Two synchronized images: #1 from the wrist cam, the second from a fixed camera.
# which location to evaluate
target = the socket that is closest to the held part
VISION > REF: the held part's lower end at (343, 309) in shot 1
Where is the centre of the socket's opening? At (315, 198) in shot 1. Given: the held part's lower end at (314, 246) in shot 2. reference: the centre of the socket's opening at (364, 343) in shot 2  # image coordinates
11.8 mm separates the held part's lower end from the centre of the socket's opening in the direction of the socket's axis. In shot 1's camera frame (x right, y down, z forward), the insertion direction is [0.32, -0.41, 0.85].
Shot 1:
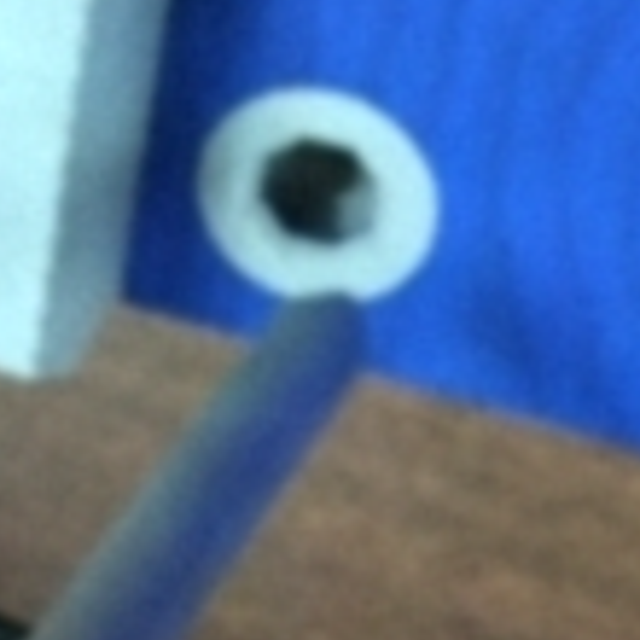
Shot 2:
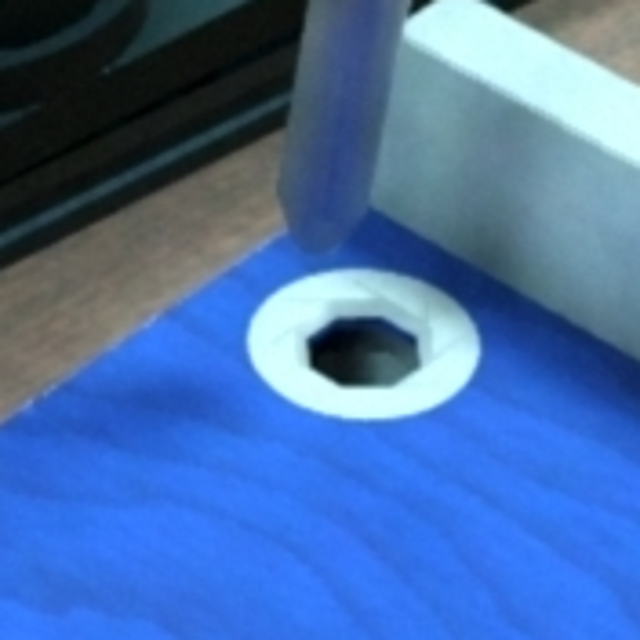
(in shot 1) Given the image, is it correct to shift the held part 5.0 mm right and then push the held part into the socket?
No. That move goes the wrong way. Swing the held part's rear end 7° right, pivoting on its leading end. Shift the held part 5.0 mm left. Then slide it straight in.
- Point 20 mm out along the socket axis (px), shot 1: (253, 333)
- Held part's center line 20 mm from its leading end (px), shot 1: (251, 438)
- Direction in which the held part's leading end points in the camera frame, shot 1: [0.42, -0.33, 0.85]
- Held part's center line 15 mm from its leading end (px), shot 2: (344, 84)
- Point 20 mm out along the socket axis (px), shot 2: (375, 140)
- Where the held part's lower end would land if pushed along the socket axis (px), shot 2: (309, 364)
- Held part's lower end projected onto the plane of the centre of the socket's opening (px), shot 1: (375, 230)
